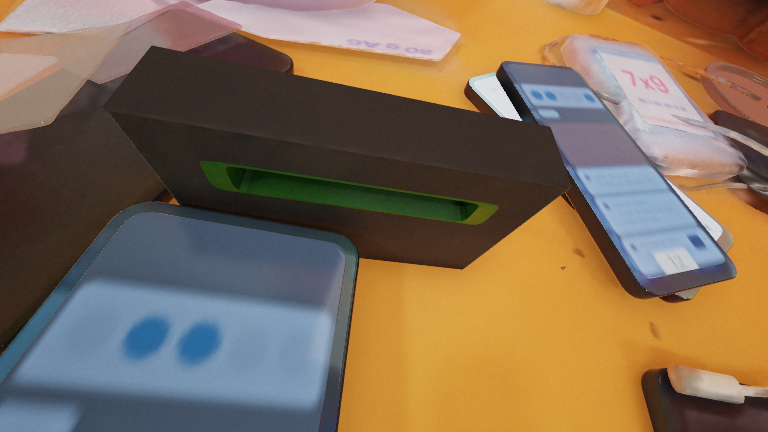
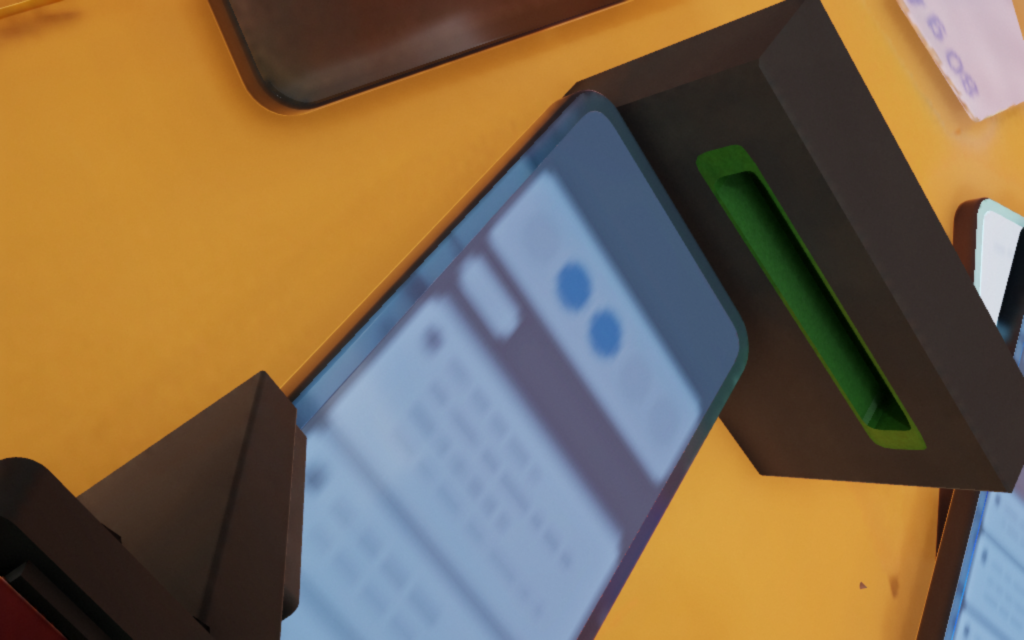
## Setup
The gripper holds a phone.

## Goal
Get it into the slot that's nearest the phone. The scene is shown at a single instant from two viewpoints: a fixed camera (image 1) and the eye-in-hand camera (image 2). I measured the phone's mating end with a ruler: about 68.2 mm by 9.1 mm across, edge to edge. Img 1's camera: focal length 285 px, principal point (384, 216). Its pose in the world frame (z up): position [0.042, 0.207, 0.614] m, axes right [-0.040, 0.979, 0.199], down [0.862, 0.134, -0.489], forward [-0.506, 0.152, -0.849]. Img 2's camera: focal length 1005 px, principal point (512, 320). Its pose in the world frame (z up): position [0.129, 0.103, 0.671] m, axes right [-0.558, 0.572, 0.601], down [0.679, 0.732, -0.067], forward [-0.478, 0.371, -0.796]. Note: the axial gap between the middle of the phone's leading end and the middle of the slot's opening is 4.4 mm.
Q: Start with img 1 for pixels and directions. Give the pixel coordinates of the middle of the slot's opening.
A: (358, 197)
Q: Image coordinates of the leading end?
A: (254, 223)
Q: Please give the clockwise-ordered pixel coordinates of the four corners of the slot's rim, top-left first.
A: (223, 165), (481, 204), (464, 222), (234, 190)
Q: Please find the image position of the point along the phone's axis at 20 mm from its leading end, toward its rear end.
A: (229, 283)
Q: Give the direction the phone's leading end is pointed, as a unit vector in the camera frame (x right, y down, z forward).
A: [0.06, -0.79, 0.61]
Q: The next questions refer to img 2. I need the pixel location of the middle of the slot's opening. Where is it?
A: (816, 310)
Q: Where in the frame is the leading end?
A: (667, 220)
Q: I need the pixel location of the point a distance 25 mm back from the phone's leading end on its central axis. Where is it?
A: (612, 296)
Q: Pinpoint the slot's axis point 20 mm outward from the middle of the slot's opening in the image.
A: (773, 380)
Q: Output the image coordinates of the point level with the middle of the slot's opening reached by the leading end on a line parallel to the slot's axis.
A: (678, 206)
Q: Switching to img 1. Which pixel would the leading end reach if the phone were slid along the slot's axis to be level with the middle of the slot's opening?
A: (257, 211)
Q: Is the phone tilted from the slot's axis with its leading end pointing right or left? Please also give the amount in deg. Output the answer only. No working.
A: 3.6 degrees right
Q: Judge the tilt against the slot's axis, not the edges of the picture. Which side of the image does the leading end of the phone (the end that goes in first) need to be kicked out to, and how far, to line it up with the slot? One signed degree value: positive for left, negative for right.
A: 3.6°
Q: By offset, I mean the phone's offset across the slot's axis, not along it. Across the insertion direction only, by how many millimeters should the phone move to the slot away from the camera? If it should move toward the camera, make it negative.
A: -20.9 mm
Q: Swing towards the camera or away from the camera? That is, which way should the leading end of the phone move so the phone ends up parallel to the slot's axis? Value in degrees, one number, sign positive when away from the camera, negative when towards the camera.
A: -6.7
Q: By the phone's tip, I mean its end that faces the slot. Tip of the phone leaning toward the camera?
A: No
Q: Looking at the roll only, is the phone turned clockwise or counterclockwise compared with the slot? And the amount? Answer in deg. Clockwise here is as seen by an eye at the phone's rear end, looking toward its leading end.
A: 0.8 degrees clockwise
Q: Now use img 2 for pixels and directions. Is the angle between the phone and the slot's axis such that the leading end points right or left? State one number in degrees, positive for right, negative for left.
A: -1.9
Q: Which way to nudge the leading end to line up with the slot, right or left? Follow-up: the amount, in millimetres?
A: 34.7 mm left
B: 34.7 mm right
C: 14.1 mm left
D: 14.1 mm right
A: B
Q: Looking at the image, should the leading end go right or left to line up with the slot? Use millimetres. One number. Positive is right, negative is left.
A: 34.7
